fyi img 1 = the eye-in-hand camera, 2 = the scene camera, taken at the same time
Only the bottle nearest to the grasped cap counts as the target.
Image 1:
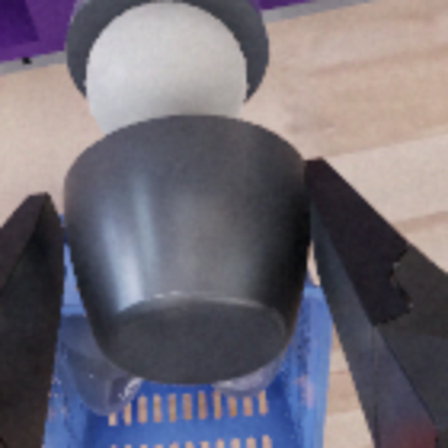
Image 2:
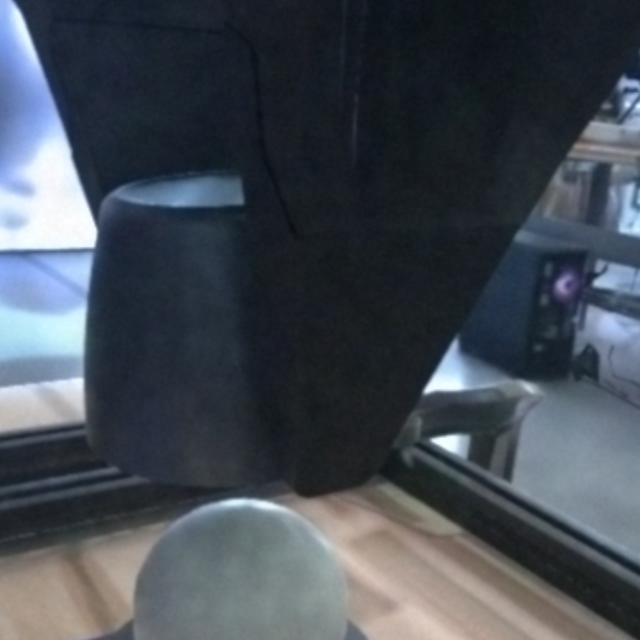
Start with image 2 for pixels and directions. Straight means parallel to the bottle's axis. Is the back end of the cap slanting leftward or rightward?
It slants leftward.
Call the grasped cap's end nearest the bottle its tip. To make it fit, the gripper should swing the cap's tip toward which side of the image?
Left
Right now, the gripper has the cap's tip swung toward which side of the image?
Right
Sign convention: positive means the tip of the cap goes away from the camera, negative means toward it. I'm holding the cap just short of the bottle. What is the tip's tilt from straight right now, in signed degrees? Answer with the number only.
2
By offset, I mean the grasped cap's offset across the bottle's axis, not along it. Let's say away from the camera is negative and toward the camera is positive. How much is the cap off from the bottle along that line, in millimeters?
+2.8 mm
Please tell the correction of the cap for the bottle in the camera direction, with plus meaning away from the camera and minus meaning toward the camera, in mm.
+2.8 mm
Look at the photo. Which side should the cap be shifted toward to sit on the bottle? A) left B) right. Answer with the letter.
A
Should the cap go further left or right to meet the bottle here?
left
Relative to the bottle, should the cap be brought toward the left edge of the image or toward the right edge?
It should be brought toward the left edge.
